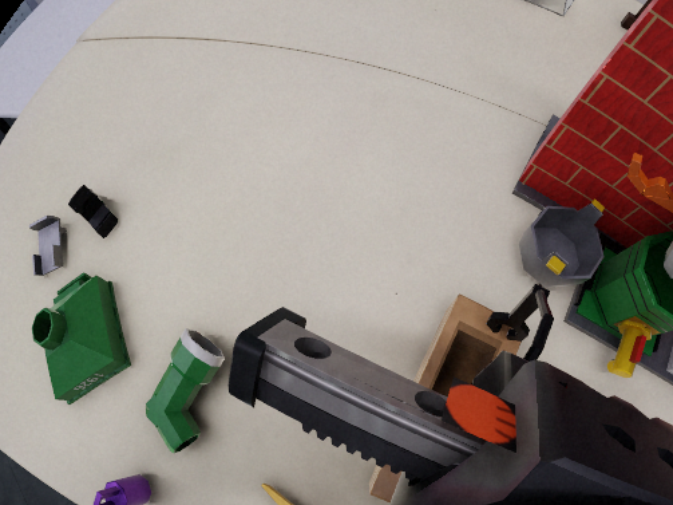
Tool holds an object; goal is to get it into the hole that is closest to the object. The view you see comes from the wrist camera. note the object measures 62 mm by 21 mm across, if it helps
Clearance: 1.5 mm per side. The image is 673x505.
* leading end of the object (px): (482, 381)
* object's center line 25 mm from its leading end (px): (495, 370)
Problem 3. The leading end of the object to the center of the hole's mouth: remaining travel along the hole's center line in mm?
Unclear when looking along the axis: about 6 to 28 mm. A look from the side would help.
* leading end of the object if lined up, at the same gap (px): (460, 390)
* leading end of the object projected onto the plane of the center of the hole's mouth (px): (474, 383)
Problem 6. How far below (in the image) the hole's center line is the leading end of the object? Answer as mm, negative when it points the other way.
-5.3
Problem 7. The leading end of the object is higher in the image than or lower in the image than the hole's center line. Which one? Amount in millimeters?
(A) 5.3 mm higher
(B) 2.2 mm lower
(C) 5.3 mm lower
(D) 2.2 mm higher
A
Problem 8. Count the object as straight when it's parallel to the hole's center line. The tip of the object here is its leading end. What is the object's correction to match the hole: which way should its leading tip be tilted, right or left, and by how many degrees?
Left, 2 degrees
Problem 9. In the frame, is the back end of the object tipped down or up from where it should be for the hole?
up
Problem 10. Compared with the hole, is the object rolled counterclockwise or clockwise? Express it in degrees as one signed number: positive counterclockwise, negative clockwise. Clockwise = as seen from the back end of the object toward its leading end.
-1
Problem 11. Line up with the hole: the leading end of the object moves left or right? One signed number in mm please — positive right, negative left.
-11.1
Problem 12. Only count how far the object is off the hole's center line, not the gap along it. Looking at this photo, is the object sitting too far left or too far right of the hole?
It's sitting too far right.
